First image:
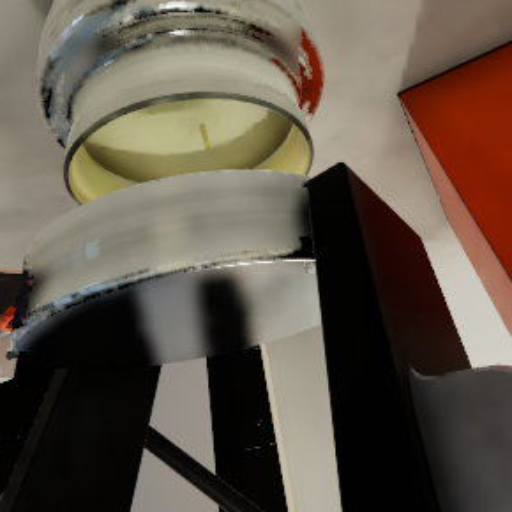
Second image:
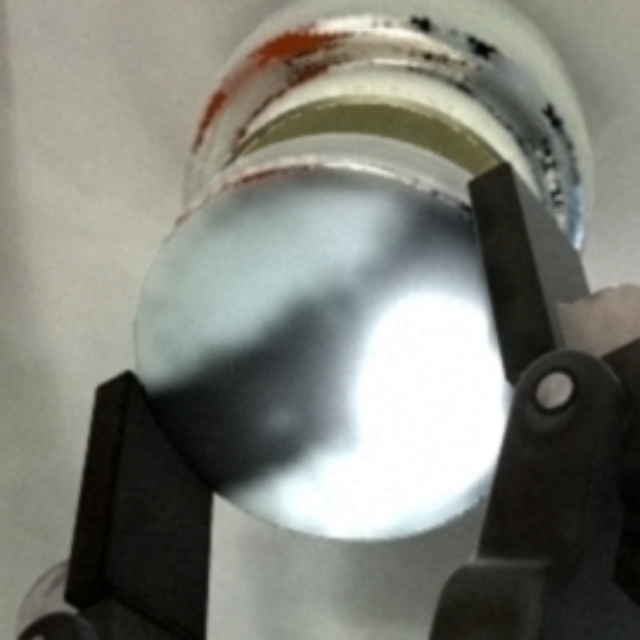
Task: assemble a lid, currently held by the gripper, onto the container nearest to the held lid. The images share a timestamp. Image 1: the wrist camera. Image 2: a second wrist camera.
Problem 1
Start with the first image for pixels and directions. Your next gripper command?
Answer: Shift the lid 2 mm further from the camera. Then guide it straight on.
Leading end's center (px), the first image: (200, 255)
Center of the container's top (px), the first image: (195, 180)
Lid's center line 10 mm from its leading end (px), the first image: (206, 309)
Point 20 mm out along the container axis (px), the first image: (202, 264)
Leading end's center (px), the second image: (353, 324)
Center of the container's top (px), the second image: (368, 260)
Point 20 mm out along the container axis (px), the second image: (353, 313)
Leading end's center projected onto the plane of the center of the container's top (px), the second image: (367, 273)
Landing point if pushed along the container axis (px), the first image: (193, 174)
